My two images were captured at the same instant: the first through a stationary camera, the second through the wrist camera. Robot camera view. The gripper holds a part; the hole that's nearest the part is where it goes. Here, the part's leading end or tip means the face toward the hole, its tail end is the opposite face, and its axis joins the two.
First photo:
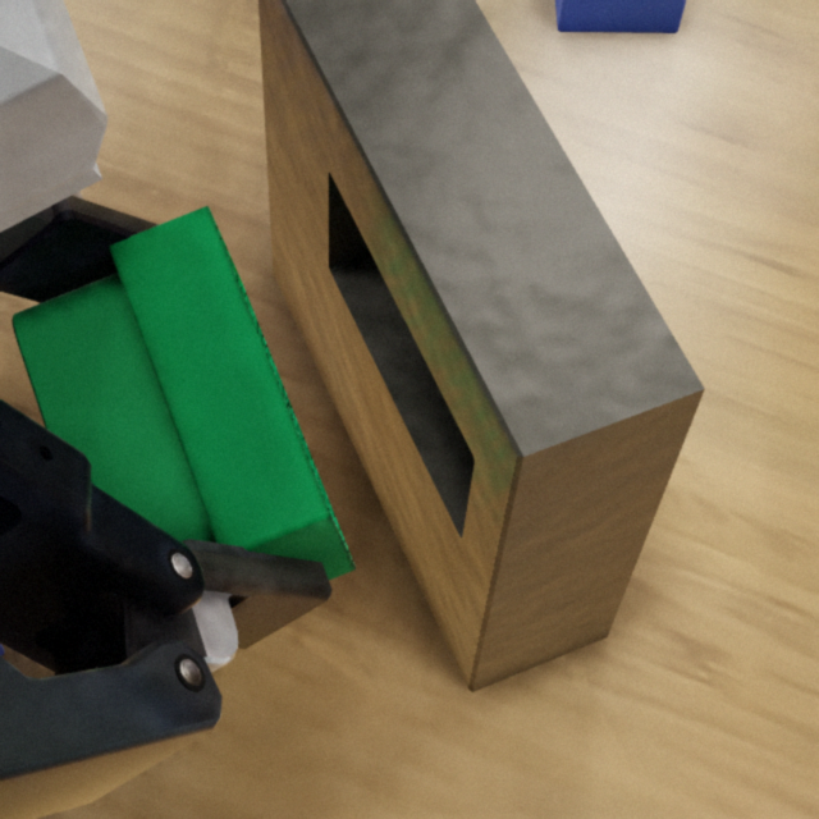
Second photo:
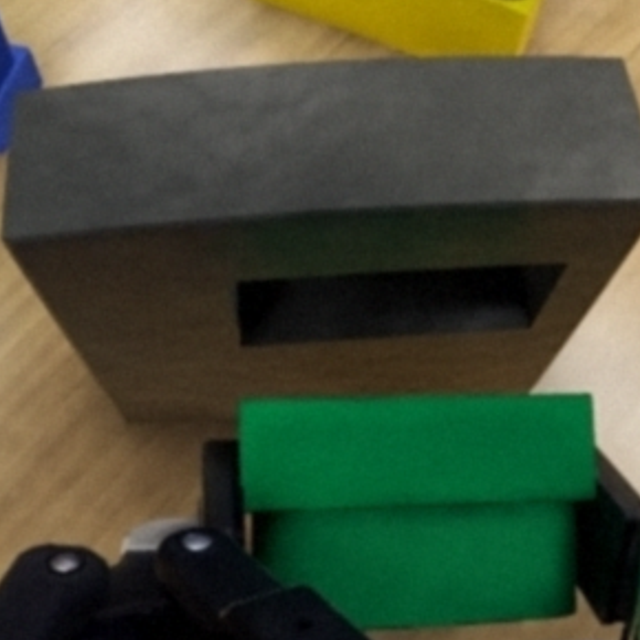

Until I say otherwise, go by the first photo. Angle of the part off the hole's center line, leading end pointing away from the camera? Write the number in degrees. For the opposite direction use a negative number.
-10

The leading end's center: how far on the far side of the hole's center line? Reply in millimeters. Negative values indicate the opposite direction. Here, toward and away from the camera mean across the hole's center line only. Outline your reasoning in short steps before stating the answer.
The first photo: leading end at [282, 388], hole at [395, 355]
The second photo: leading end at [407, 407], hole at [395, 306]
Let g be the gap along the axis, d the offset away from the first photo's camera, and s the offset downward in the first photo
s ≈ -1.1 mm
In the first photo it looks 20.7 mm out along the axis: 0.97 g + 0.23 d = 20.7
In the second photo it looks 0.1 mm across the axis (right is positive): -0.6 d + 0.8 s = 0.1
Solving: g = 21.7 mm, d = -1.6 mm
Answer: -1.6

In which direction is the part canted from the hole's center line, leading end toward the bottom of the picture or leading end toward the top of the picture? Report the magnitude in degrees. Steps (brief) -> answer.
Leading end at [282, 388]
30 mm back along its center line: [124, 452]
If it were straight, that would be at [120, 445]
The difference has a component of 7.9 px toward the bottom of the picture
At about 5.73 px/mm, that's 7.9 / 5.73 = 1.4 mm
Its tail end leans asin(1.4 / 30) = 3° that way, so its leading end points toward the top of the picture
Answer: 3 deg up

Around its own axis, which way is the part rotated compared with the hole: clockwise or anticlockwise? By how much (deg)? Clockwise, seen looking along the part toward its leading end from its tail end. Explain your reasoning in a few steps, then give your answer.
Across its leading end, its midline runs from [225, 244] to [344, 544]
Matched to the hole, that would run from [227, 248] to [343, 540]
So it's rolled about 3° clockwise
Answer: 3 deg clockwise

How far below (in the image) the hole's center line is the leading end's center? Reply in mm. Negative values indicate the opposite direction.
-1.1

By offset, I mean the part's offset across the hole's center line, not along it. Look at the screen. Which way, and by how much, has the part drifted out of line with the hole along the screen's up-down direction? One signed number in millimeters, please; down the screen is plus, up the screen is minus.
-1.1 mm
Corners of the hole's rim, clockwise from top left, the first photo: [328, 169], [475, 459], [461, 540], [328, 268]
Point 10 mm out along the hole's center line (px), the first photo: [344, 373]
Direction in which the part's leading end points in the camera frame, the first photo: [0.93, -0.38, 0.05]
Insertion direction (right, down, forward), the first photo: [0.92, -0.33, 0.23]
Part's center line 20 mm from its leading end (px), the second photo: [411, 514]
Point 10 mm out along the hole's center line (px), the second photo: [400, 353]
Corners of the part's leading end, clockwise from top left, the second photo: [238, 399], [594, 392], [539, 414], [241, 420]
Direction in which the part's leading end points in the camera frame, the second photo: [-0.02, -0.99, 0.13]
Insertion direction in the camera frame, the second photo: [-0.05, -0.95, 0.31]
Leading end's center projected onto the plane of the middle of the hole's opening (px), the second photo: [395, 302]
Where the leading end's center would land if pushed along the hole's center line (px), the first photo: [395, 348]
